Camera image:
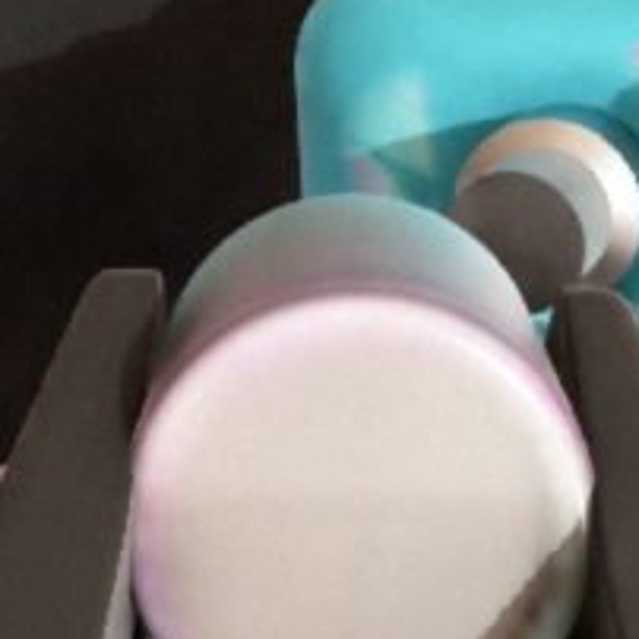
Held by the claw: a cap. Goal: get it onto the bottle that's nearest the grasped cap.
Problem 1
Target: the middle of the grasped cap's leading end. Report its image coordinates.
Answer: [350, 382]
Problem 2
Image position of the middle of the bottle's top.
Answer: [511, 244]
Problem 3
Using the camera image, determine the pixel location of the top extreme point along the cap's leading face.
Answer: [351, 193]
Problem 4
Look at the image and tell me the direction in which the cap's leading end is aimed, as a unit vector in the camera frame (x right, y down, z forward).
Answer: [0.01, -0.09, 1.00]
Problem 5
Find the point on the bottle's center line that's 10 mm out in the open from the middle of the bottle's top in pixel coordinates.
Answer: [476, 276]
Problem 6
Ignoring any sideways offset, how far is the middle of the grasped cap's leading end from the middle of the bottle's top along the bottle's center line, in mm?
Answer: 25.8 mm
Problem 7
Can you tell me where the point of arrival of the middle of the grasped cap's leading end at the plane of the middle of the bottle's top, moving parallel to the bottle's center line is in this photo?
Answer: [464, 281]
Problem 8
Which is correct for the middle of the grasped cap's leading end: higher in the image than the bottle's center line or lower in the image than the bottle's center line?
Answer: Lower
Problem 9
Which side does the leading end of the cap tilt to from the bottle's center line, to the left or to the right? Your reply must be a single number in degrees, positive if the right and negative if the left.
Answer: -18
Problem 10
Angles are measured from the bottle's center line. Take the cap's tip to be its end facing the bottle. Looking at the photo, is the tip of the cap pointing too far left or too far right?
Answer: It's pointing too far left.
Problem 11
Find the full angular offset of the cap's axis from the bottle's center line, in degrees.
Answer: 18°
